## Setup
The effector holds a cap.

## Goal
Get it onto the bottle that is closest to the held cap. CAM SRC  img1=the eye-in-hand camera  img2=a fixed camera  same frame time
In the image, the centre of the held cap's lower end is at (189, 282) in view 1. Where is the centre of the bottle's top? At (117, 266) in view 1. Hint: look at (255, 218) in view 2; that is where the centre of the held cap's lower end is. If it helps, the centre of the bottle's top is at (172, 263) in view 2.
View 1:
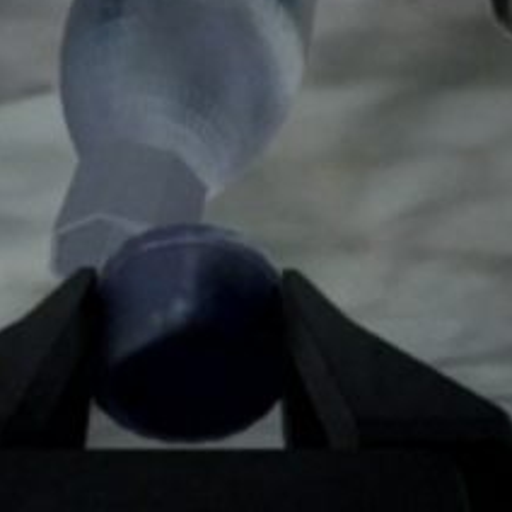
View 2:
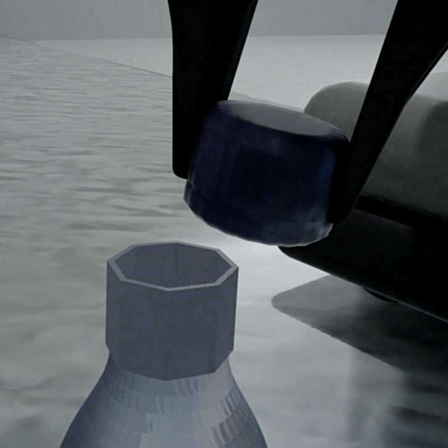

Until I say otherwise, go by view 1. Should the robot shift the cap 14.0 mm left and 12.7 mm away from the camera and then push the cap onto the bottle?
No. Tilt the cap's back end 9° left and 3° away from the camera, pivoting on its leading end. Then make that move, and guide it straight on.
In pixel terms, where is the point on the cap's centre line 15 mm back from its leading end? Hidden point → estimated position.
(187, 347)
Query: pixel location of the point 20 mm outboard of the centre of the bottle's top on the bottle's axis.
(92, 348)
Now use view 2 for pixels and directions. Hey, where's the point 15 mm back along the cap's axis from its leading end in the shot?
(270, 157)
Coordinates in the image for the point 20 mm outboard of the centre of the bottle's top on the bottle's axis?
(176, 178)
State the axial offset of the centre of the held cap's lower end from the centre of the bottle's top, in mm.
9.9 mm
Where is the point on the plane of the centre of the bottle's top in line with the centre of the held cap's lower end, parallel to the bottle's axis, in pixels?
(252, 258)
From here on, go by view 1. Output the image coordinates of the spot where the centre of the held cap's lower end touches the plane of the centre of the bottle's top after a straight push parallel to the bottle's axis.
(199, 242)
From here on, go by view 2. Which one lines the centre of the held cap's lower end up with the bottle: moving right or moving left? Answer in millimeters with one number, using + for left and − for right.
18.1
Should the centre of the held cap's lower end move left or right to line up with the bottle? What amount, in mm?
Left, 18.1 mm
